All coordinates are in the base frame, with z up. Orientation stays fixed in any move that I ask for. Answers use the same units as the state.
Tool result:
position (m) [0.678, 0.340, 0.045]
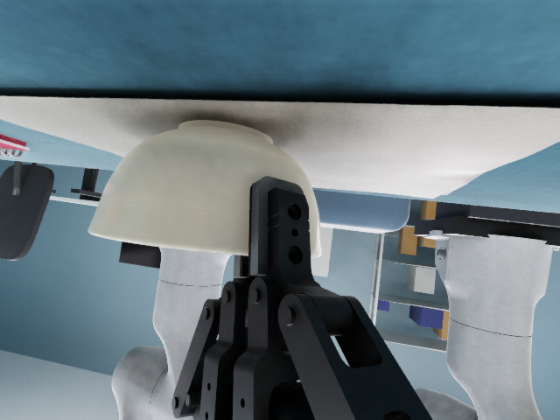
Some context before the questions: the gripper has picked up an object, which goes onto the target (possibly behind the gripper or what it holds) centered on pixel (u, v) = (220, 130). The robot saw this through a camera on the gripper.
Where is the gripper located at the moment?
[0.678, 0.340, 0.045]
